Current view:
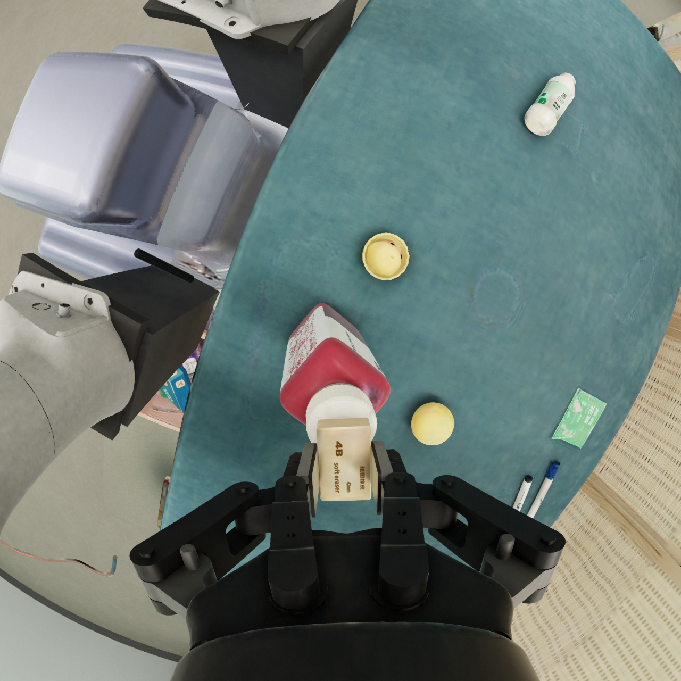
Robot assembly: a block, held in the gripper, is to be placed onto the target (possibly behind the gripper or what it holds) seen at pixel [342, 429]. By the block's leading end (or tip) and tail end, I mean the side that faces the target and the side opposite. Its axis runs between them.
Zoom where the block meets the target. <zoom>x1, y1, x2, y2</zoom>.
<zoom>260, 360, 410, 510</zoom>
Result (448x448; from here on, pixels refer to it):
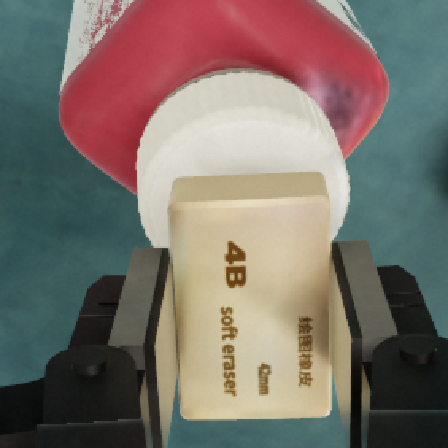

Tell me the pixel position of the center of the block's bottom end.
(251, 285)

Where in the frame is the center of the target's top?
(246, 205)

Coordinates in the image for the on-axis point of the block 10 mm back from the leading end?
(252, 310)

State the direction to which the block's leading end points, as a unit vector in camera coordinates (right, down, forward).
[0.00, -0.12, 0.99]

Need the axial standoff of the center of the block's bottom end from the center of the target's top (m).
0.0110 m

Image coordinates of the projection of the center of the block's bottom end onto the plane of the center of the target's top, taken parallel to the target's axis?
(245, 251)

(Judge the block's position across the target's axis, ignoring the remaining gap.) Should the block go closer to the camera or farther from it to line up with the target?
Closer

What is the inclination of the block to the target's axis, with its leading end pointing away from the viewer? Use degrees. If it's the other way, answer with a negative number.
+11

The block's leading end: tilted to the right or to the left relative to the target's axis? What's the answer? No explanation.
right

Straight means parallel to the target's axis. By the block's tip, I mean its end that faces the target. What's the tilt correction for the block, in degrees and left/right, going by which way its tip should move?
4° left
